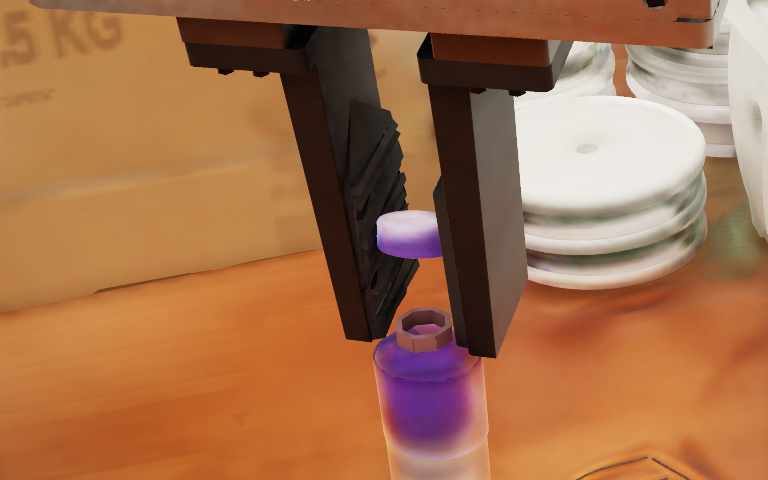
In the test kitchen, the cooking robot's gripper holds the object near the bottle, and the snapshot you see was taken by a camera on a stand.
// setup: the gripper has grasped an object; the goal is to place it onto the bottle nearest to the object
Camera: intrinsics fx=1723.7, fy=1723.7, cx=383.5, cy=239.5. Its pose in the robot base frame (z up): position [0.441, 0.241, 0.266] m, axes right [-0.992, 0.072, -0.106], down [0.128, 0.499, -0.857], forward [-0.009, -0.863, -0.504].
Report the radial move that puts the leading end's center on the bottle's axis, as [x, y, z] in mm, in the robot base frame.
[0.3, 3.5, 0.0]
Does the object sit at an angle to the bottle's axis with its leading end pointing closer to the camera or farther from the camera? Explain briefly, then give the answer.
Leading end at (415, 249)
10 mm back along its center line: (415, 206)
If it were straight, that would be at (411, 210)
The difference has a component of 5.0 px farther from the camera
At about 2.2 px/mm, that's 5.0 / 2.2 = 2.3 mm
Its top leans asin(2.3 / 10) = 13° that way, so its leading end points closer to the camera
Answer: closer
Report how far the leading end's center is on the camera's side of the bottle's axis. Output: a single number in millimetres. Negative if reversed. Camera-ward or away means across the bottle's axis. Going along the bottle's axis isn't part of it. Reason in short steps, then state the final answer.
Leading end at (415, 249), bottle at (423, 322)
Gap along the axis ≈ 17.5 mm
Pushed straight on, it lands at (423, 314)
Its miss has a component of 8.3 px farther from the camera
Scale that way ≈ 2.38 px/mm
Offset = 8.3 / 2.38 = 3.5 mm
Answer: -3.5
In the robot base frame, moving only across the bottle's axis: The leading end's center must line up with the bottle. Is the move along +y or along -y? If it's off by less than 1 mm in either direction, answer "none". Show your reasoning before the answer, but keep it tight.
Move right ≈ -0.2 mm, along [-1.00, 0.03, 0.00]
Move farther from the camera ≈ -3.5 mm, along [-0.03, -1.00, 0.00]
y: -0.2 × 0.03 + -3.5 × -1.0 = 3.5 mm
Answer: +y
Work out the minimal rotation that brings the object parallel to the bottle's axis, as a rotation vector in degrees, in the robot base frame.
[-13, 7, 0]
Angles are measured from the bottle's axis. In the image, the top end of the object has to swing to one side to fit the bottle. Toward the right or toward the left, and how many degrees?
Toward the left, 6°
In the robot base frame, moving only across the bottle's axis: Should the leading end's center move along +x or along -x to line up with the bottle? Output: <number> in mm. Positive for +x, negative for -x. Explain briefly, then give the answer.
Move right ≈ -0.2 mm, along [-1.00, 0.03, 0.00]
Move farther from the camera ≈ -3.5 mm, along [-0.03, -1.00, 0.00]
x: -0.2 × -1.0 + -3.5 × -0.03 = 0.3 mm
Answer: 0.3
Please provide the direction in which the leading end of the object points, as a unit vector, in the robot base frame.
[0.11, 0.22, -0.97]
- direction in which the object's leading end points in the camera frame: [0.01, 0.96, 0.29]
